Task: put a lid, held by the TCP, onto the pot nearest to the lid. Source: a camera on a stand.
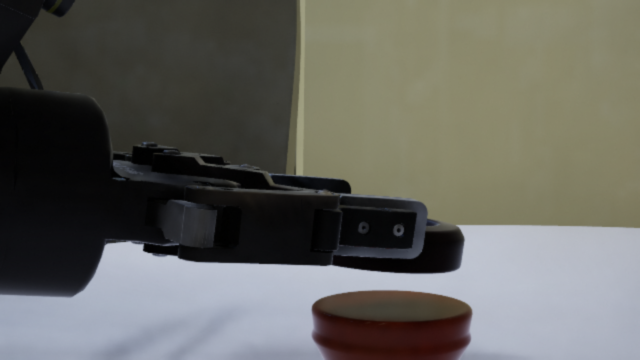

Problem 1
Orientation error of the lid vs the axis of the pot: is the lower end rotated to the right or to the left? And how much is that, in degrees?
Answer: 4.1 deg left
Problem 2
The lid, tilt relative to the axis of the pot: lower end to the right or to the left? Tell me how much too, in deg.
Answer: 4.1 deg left
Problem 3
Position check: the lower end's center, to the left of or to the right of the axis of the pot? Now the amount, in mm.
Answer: 5.8 mm left
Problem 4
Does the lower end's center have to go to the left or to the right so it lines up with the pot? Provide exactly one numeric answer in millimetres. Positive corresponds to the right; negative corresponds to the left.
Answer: 5.8
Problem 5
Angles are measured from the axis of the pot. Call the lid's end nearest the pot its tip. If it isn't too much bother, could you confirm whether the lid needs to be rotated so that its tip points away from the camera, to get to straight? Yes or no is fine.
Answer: Yes
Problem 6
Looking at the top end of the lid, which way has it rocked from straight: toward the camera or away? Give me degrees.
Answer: Away from the camera, 2.8°
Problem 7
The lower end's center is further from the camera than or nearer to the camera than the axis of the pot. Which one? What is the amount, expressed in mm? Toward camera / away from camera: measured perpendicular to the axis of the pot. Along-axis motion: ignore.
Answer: 3.9 mm nearer
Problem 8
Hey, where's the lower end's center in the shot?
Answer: (378, 261)
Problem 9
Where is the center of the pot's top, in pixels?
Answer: (392, 305)
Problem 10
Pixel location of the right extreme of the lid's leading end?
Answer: (460, 268)
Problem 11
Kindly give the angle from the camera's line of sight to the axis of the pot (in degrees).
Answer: 78.0
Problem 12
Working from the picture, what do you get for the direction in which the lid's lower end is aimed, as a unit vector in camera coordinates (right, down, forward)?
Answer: [-0.09, 0.99, 0.08]
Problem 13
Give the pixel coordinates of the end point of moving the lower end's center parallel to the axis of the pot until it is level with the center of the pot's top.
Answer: (377, 306)
